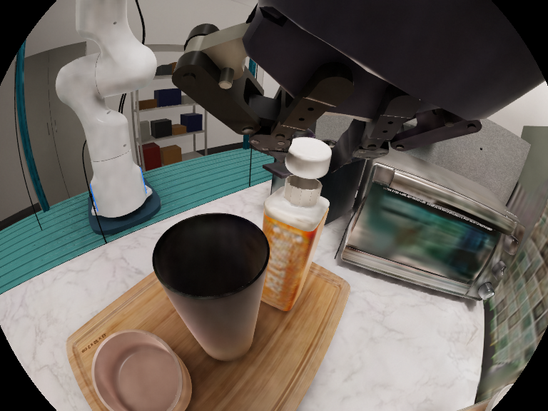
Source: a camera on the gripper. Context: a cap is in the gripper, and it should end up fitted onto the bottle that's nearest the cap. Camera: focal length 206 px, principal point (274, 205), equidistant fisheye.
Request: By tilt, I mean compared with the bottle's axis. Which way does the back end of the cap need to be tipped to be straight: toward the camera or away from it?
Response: The back end needs to be tipped away from the camera.
